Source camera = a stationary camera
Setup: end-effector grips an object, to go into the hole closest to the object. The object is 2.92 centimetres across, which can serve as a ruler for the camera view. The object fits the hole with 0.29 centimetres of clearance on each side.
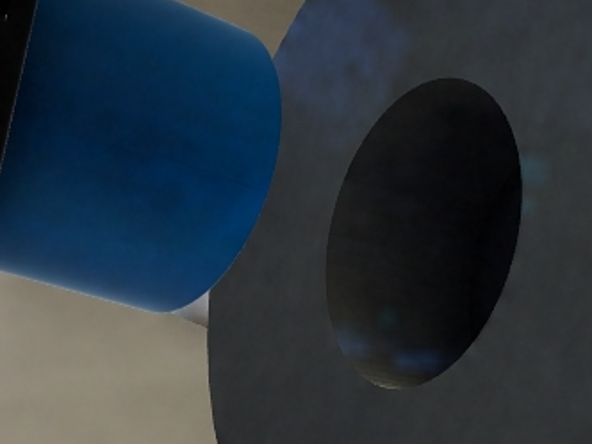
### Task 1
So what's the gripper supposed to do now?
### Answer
Tilt the object's back end 4 degrees toward the bottom of the picture, pivoting on its leading end. Then slide it straight in.
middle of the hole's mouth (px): [417, 232]
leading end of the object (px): [194, 170]
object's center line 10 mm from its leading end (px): [104, 138]
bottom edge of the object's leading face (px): [149, 311]
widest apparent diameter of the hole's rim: 317 px
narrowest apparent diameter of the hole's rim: 184 px
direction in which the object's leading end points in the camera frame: [0.70, 0.23, 0.68]
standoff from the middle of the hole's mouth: 28.8 mm
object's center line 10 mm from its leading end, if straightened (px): [101, 145]
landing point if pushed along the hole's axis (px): [425, 231]
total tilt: 4 degrees
